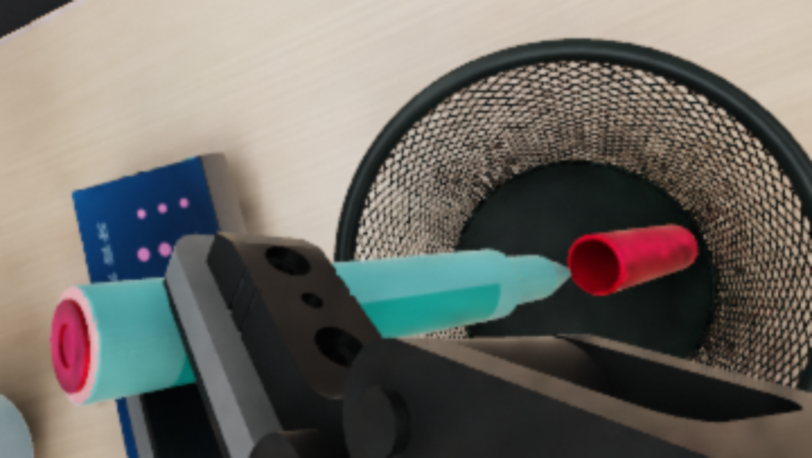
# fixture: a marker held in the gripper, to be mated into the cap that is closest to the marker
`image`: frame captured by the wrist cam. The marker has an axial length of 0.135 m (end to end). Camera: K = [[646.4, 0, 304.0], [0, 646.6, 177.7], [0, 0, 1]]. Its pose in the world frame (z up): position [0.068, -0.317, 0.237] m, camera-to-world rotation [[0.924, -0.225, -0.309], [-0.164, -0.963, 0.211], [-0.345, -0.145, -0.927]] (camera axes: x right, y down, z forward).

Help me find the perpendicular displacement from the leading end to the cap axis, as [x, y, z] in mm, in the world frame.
[3.9, 0.5, 2.9]

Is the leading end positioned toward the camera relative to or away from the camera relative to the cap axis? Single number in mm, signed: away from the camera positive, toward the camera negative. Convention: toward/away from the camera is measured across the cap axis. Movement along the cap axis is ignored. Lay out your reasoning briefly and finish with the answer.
Leading end at [566, 272], cap at [594, 265]
Gap along the axis ≈ 6.0 mm
Pushed straight in, it lands at [578, 269]
Its miss has a component of 16.1 px away from the camera
Scale that way ≈ 3.29 px/mm
Offset = 16.1 / 3.29 = 4.9 mm
Final answer: 4.9

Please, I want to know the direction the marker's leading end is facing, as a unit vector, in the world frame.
[0.50, -0.01, -0.87]

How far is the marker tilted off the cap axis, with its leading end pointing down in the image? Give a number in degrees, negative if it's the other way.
2

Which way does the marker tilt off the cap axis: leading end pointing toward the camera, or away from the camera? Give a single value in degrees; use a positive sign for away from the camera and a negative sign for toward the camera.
7

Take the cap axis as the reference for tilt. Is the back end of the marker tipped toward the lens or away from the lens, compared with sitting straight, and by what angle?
Toward the lens, 7°
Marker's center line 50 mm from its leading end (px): [452, 289]
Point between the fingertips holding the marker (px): [222, 341]
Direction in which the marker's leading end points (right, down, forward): [0.76, 0.02, 0.65]
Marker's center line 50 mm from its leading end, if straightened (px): [435, 302]
